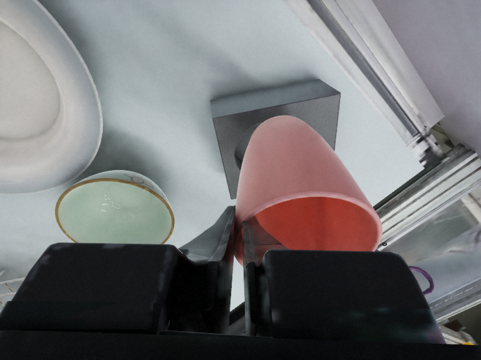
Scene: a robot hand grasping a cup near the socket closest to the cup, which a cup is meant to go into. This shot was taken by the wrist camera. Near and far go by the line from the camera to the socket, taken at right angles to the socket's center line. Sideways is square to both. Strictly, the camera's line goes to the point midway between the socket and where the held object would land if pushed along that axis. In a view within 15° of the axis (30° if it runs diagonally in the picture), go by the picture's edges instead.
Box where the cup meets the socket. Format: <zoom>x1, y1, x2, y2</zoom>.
<zoom>160, 70, 430, 340</zoom>
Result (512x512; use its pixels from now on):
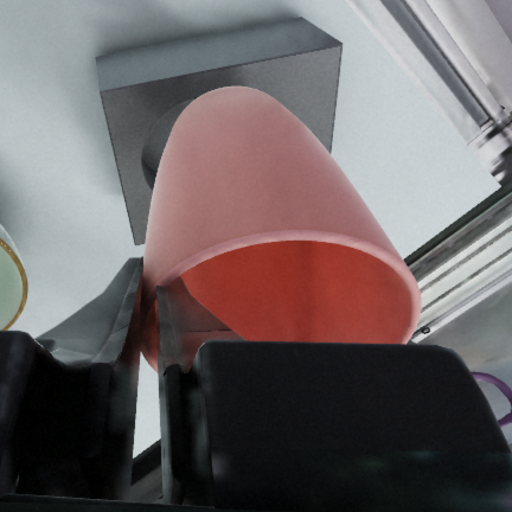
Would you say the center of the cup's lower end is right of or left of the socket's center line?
right
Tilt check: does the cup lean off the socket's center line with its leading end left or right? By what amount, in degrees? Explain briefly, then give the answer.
Leading end at (229,139)
50 mm back along its center line: (245,209)
If it were straight, that would be at (266,202)
The difference has a component of 21.7 px left
At about 2.73 px/mm, that's 21.7 / 2.73 = 7.9 mm
Its back end leans asin(7.9 / 50) = 9° that way, so its leading end points right
Answer: right, 9 degrees
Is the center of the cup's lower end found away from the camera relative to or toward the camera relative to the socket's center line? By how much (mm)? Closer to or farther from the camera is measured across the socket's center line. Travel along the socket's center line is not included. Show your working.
Leading end at (229,139), socket at (205,156)
Gap along the axis ≈ 34.0 mm
Pushed straight in, it lands at (211,108)
Its miss has a component of 39.5 px toward the camera
Scale that way ≈ 1.6 px/mm
Offset = 39.5 / 1.6 = 24.7 mm
Answer: toward, 24.7 mm
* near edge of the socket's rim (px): (177,105)
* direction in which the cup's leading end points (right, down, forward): [0.01, -0.64, 0.77]
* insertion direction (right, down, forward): [-0.14, -0.59, 0.79]
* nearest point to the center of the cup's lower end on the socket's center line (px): (221,191)
